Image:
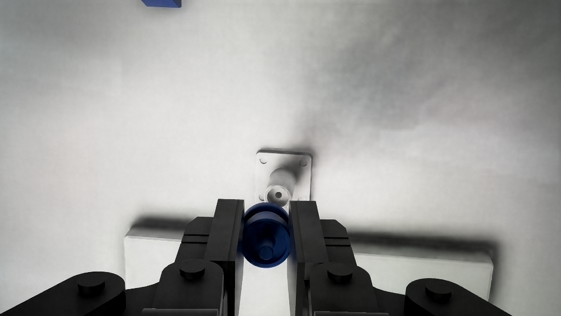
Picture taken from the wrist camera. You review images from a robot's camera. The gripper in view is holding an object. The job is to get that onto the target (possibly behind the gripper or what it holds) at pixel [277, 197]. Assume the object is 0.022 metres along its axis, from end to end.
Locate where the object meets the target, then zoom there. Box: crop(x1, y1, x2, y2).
crop(180, 140, 310, 270)
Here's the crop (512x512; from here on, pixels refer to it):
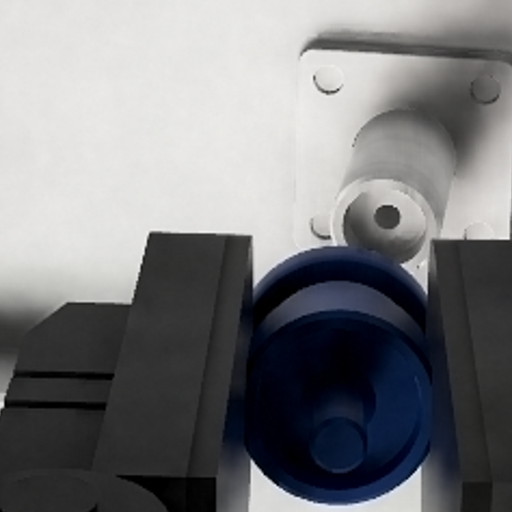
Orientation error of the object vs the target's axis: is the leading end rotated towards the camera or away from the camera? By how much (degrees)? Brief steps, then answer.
Leading end at (338, 342)
20 mm back along its center line: (338, 437)
If it were straight, that would be at (298, 474)
The difference has a component of 44.6 px towards the camera
At about 14.47 px/mm, that's 44.6 / 14.47 = 3.1 mm
Its rear end leans asin(3.1 / 20) = 9° that way, so its leading end points away from the camera
Answer: 9° away
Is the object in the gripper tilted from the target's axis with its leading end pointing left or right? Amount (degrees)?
5° left
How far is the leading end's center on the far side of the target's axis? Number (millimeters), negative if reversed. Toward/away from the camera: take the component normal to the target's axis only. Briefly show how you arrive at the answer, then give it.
Leading end at (338, 342), target at (384, 228)
Gap along the axis ≈ 13.8 mm
Pushed straight on, it lands at (360, 266)
Its miss has a component of 43.8 px away from the camera
Scale that way ≈ 12.43 px/mm
Offset = 43.8 / 12.43 = 3.5 mm
Answer: 3.5
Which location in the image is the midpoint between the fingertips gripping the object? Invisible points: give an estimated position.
(338, 416)
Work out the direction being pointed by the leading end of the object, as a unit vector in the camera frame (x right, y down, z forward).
[-0.02, -0.19, 0.98]
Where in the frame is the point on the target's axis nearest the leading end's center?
(363, 301)
